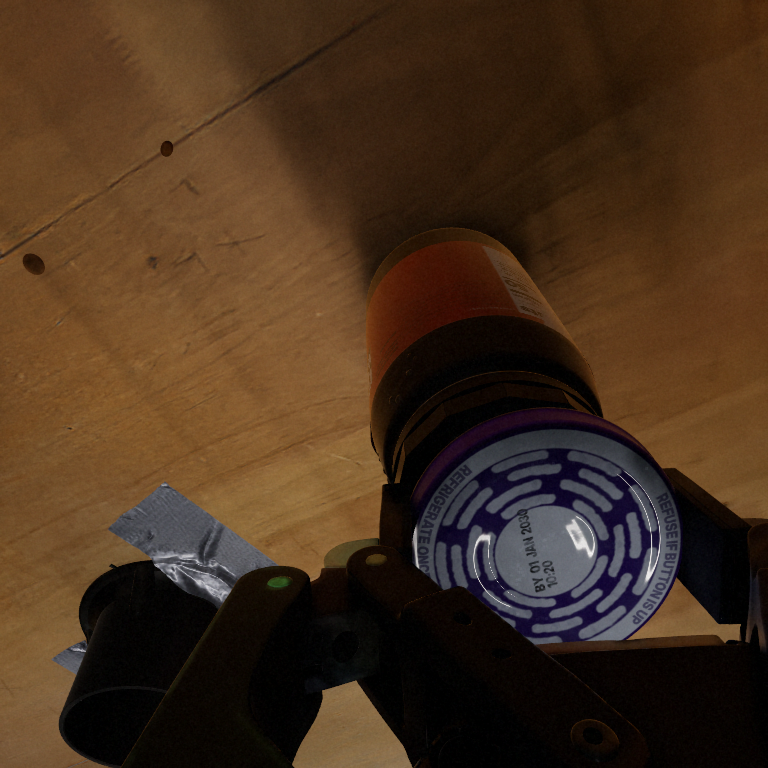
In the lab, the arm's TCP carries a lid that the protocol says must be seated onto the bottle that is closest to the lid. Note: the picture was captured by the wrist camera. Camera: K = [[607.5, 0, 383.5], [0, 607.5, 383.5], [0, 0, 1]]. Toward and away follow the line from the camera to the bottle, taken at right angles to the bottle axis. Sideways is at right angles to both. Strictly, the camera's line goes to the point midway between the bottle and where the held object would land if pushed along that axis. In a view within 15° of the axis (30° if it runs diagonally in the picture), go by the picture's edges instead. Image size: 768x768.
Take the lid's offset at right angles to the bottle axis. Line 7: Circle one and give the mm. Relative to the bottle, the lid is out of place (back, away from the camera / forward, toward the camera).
Back, away from the camera, 4 mm
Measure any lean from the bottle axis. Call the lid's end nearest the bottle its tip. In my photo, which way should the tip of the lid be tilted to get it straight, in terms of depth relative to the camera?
Toward the camera
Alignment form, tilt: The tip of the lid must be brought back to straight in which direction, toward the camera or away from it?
The tip must be brought back 14.3° toward the camera.
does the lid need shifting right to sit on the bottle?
no
